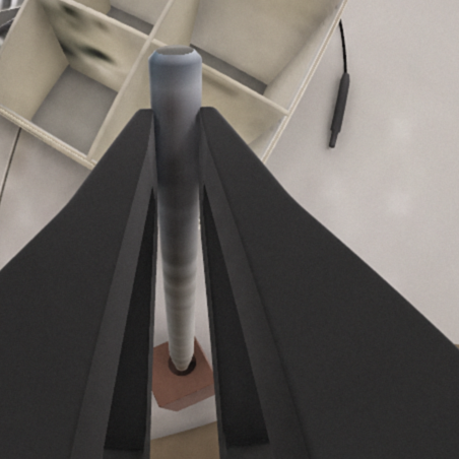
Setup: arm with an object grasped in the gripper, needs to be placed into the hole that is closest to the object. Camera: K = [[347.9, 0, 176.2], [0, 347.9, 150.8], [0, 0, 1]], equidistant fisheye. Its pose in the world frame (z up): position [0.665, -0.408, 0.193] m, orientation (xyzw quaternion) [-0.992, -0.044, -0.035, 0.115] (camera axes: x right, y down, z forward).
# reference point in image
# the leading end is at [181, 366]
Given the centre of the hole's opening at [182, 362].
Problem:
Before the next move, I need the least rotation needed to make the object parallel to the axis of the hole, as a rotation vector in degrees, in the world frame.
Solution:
[11, -6, 8]

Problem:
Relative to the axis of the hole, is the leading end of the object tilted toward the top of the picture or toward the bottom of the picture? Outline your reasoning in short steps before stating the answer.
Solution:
Leading end at [181, 366]
50 mm back along its center line: [180, 311]
If it were straight, that would be at [152, 338]
The difference has a component of 28.2 px toward the top of the picture
At about 2.84 px/mm, that's 28.2 / 2.84 = 9.9 mm
Its tail end leans asin(9.9 / 50) = 11° that way, so its leading end points toward the bottom of the picture
Answer: Down

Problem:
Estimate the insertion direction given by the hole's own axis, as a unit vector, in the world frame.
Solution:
[0.30, -0.51, -0.81]

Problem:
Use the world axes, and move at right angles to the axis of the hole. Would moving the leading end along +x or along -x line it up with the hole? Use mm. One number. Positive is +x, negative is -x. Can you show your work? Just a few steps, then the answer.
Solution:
Move right ≈ -0.1 mm, along [0.95, 0.18, 0.24]
Move toward the bottom of the picture ≈ -1.9 mm, along [0.02, -0.84, 0.54]
x: -0.1 × 0.95 + -1.9 × 0.02 = -0.1 mm
Answer: -0.1

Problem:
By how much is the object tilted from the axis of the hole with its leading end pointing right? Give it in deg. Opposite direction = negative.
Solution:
-10

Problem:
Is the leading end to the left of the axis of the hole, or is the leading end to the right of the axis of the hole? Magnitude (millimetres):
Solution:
Right, 0.1 mm

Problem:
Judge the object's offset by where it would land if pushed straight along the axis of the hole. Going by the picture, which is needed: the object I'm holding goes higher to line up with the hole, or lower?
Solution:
higher

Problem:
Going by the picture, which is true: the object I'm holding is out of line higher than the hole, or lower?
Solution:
lower

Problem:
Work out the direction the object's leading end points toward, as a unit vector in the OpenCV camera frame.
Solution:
[0.02, 0.84, 0.54]

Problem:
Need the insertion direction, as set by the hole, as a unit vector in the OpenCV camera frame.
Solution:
[0.20, 0.70, 0.68]

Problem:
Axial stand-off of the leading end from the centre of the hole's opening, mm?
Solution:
1.5 mm

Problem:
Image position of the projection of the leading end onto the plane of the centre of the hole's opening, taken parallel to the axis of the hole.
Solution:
[182, 366]

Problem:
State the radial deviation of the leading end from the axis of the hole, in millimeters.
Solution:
1.9 mm
